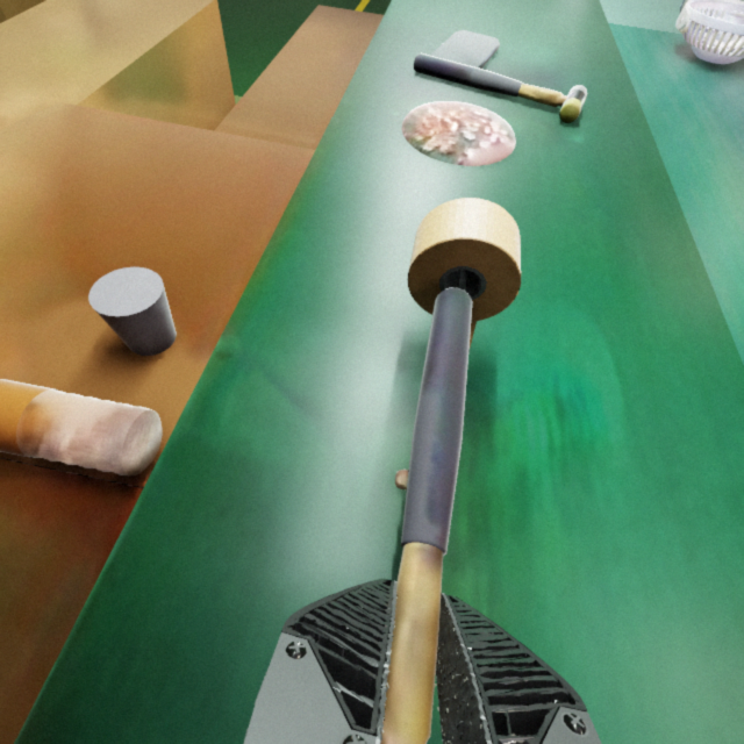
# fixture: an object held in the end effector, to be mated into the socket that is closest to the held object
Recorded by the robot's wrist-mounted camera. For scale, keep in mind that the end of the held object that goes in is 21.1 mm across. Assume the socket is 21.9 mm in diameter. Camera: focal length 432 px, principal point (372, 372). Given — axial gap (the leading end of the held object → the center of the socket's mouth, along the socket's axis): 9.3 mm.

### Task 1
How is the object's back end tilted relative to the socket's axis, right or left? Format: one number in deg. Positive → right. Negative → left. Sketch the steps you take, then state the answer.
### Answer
Leading end at (454, 299)
50 mm back along its center line: (446, 360)
If it were straight, that would be at (447, 368)
The difference has a component of 1.1 px left
At about 1.99 px/mm, that's 1.1 / 1.99 = 0.6 mm
Its back end leans asin(0.6 / 50) = 1° that way, so its leading end points right
Final answer: -1
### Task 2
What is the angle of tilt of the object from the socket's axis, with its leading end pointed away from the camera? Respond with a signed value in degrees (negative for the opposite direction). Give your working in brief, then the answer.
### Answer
Leading end at (454, 299)
50 mm back along its center line: (446, 360)
If it were straight, that would be at (447, 368)
The difference has a component of 7.0 px towards the camera
At about 1.2 px/mm, that's 7.0 / 1.2 = 5.8 mm
Its back end leans asin(5.8 / 50) = 7° that way, so its leading end points away from the camera
Final answer: 7
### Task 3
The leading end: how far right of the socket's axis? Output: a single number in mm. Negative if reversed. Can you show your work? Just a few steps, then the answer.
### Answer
Leading end at (454, 299), socket at (462, 284)
Gap along the axis ≈ 9.3 mm
Pushed straight in, it lands at (455, 288)
Its miss has a component of 7.0 px left
Scale that way ≈ 1.73 px/mm
Offset = 7.0 / 1.73 = 4.0 mm
Final answer: -4.0
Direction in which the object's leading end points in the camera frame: [0.20, -0.72, 0.66]
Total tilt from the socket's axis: 7°
